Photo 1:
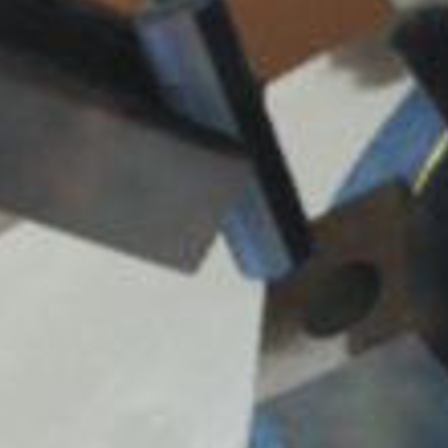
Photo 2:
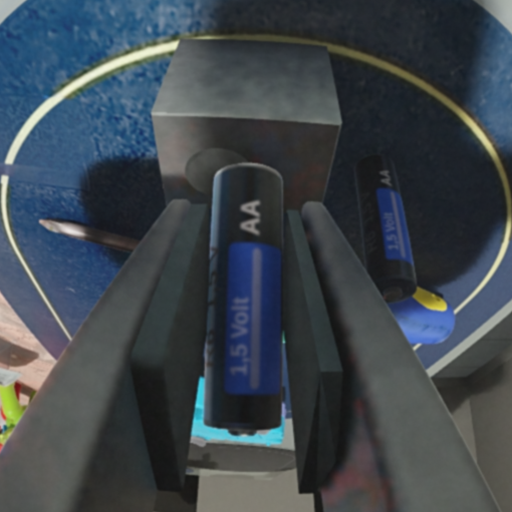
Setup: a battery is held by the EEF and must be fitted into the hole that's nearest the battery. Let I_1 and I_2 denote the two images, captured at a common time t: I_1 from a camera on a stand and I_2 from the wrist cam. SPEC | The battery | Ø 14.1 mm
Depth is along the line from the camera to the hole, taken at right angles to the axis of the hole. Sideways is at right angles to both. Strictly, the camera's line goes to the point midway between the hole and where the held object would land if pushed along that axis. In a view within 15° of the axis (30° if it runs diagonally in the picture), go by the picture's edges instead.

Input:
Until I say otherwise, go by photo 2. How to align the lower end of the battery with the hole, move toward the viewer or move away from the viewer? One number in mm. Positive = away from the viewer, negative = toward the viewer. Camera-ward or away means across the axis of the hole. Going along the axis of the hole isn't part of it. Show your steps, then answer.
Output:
Photo 2: leading end at (248, 177), hole at (218, 173)
Photo 1: leading end at (277, 256), hole at (340, 298)
Let g be the gap along the axis, d the offset away from photo 2's camera, and s the offset to the right in photo 2
s ≈ 6.5 mm
In photo 2 it looks -0.1 mm out along the axis: 0.7 g + 0.71 d - 0.03 s = -0.1
In photo 1 it looks 12.3 mm out along the axis: 0.82 g - 0.31 d + 0.49 s = 12.3
Solving: g = 8.1 mm, d = -7.9 mm
Answer: 7.9
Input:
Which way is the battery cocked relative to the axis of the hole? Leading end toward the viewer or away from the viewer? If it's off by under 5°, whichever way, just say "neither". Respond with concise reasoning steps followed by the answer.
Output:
If it were straight, the battery would be seen about 45° from end-on
It's seen about 62° from end-on
Its rear end leans 62 - 45 = 17° away from the viewer, so its leading end points toward the viewer
Answer: toward
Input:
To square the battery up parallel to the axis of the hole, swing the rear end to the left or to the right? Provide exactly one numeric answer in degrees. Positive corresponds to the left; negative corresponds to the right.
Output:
3
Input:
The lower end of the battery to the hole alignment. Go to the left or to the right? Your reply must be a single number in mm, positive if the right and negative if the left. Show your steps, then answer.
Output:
Leading end at (248, 177), hole at (218, 173)
Gap along the axis ≈ 8.2 mm
Pushed straight in, it lands at (250, 151)
Its miss has a component of 28.8 px to the right
Scale that way ≈ 4.44 px/mm
Offset = 28.8 / 4.44 = 6.5 mm
Answer: -6.5
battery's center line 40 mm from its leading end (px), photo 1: (193, 50)
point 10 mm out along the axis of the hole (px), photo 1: (305, 259)
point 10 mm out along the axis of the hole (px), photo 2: (214, 206)
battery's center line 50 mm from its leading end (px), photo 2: (242, 432)
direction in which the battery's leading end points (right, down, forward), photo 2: [0.02, -0.95, 0.30]
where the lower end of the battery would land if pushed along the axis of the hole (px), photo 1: (305, 286)
